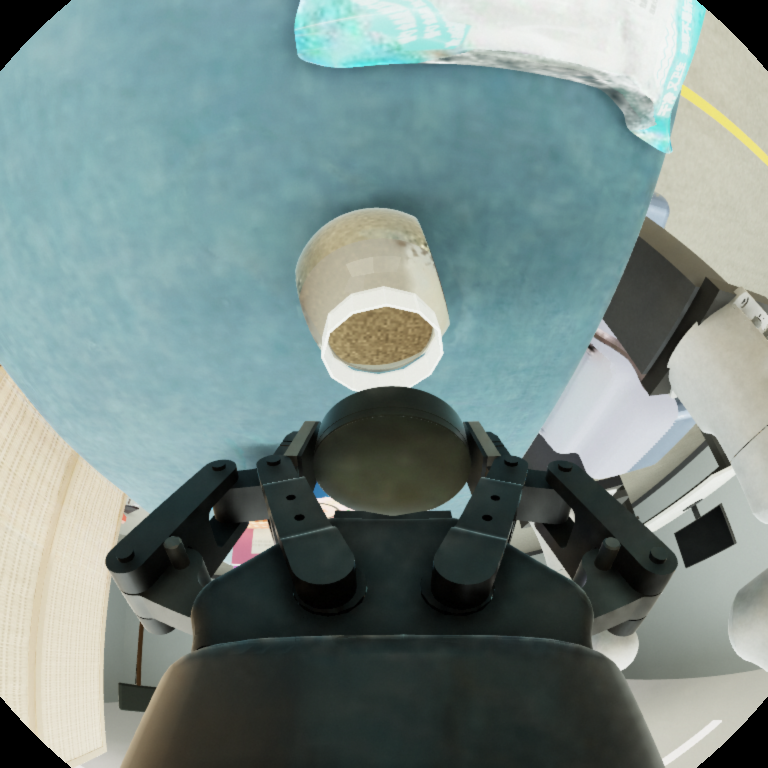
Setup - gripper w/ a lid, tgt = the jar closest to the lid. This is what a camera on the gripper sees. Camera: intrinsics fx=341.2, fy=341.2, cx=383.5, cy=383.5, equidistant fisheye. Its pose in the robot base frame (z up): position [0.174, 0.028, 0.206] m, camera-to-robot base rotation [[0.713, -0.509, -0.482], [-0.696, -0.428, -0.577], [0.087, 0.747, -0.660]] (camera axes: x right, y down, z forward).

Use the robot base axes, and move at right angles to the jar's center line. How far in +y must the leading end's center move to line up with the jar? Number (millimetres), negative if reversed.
13.2
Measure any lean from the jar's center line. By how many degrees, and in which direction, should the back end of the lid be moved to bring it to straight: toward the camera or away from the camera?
13.4°, away from the camera
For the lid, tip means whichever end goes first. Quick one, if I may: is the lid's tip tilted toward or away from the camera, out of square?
Away
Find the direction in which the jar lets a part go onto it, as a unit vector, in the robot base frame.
[0.00, 0.00, -1.00]
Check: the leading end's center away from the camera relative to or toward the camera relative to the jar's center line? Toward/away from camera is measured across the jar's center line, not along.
away
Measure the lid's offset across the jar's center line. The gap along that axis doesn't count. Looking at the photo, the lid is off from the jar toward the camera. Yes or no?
No
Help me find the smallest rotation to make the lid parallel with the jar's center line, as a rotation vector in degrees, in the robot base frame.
[13, -5, 0]
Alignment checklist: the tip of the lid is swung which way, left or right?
right
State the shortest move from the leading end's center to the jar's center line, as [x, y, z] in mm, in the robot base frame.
[12.2, 13.2, 0.0]
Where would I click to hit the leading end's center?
(391, 445)
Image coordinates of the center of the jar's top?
(383, 354)
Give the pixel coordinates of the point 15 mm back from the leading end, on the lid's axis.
(391, 471)
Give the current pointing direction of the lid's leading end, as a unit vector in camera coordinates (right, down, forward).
[0.02, -0.58, 0.81]
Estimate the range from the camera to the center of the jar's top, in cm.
16.1 cm
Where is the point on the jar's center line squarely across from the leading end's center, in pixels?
(391, 422)
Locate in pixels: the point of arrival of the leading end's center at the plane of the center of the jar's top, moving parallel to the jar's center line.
(384, 380)
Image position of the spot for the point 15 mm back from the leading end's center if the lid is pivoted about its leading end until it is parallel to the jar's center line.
(395, 475)
